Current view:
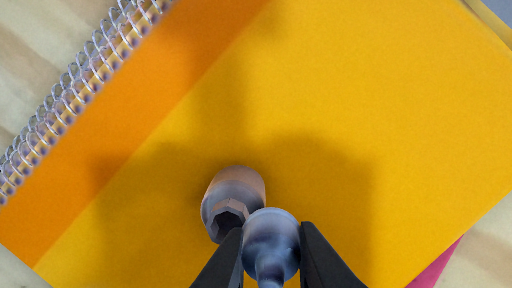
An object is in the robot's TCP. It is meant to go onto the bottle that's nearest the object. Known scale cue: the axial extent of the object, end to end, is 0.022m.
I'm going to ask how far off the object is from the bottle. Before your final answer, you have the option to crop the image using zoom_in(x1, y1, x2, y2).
zoom_in(130, 78, 340, 288)
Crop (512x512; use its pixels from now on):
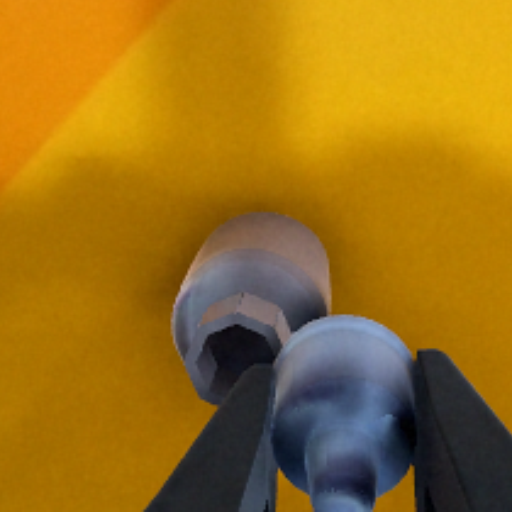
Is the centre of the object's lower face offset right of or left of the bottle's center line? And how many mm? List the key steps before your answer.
Leading end at (346, 377), bottle at (236, 363)
Gap along the axis ≈ 3.4 mm
Pushed straight on, it lands at (346, 366)
Its miss has a component of 108.6 px right
Scale that way ≈ 8.34 px/mm
Offset = 108.6 / 8.34 = 13.0 mm
=> 13.0 mm right
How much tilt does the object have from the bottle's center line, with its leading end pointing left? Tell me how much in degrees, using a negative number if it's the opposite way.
2
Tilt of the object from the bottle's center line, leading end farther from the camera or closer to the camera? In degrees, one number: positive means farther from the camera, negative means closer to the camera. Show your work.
If it were straight, the object would be seen about 22° from end-on
It's seen about 33° from end-on
Its back end leans 33 - 22 = 11° farther from the camera, so its leading end points closer to the camera
=> -11
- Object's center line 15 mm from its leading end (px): (344, 460)
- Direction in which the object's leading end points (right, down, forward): [0.05, -0.35, 0.93]
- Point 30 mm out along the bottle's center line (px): (196, 484)
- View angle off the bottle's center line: 22°
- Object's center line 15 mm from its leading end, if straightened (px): (344, 433)
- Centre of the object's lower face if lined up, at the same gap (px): (233, 373)
